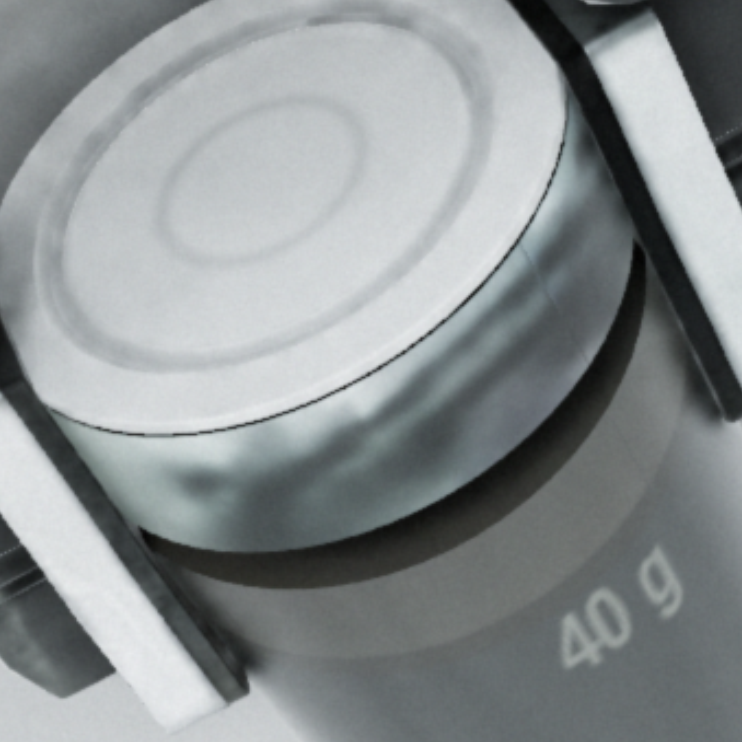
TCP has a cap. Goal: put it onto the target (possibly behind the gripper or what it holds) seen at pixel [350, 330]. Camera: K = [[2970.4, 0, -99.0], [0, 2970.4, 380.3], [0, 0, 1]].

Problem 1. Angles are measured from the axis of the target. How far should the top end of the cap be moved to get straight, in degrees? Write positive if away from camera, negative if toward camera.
-6.8°
